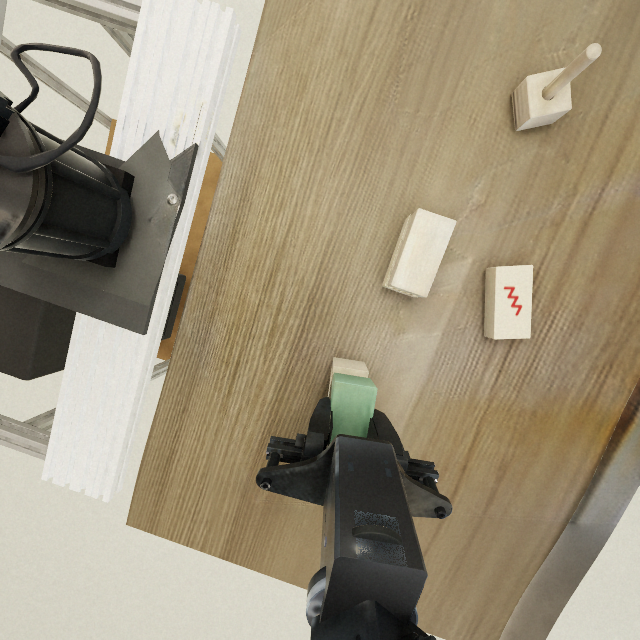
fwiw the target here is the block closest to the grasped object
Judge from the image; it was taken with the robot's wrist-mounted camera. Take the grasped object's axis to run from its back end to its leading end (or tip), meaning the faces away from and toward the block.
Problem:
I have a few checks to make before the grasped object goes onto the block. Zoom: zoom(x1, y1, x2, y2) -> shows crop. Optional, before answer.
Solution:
zoom(270, 330, 410, 470)
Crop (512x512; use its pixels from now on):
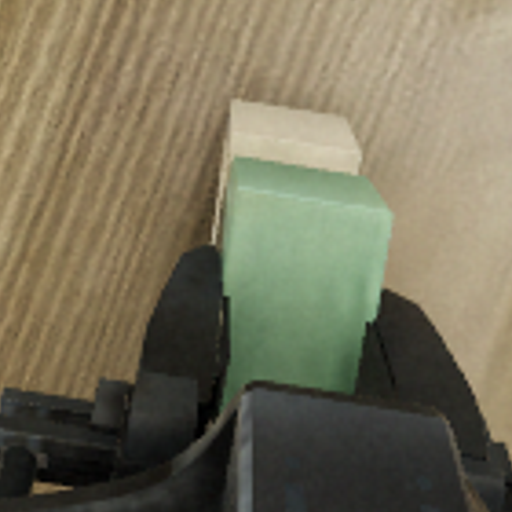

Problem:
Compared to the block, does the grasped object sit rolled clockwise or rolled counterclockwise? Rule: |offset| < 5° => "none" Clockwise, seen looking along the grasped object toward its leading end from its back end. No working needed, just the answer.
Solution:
none

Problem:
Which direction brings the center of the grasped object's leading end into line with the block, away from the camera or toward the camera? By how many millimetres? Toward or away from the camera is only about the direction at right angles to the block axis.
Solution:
4 mm toward

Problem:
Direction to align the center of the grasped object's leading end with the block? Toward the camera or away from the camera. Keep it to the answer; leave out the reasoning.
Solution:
Toward

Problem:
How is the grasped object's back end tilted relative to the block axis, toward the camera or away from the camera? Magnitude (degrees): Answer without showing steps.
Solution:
5° toward

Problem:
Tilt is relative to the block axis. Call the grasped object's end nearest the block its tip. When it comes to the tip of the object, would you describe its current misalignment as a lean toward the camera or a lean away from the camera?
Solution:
Away

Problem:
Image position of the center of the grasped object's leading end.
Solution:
[278, 297]

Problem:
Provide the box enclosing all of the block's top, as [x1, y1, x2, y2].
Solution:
[189, 130, 363, 409]

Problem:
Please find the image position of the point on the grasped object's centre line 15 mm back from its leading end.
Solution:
[284, 326]

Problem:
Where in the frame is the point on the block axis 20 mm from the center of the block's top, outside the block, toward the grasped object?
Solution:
[279, 315]

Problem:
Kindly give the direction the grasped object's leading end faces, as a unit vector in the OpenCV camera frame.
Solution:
[0.03, -0.04, 1.00]

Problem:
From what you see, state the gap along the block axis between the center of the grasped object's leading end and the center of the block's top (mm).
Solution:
4

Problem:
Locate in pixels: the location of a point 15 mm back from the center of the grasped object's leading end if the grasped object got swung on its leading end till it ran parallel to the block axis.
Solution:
[282, 332]

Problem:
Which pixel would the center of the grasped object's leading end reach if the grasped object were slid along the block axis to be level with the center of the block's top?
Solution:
[277, 290]

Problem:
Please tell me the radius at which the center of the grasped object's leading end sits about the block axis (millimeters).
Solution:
4
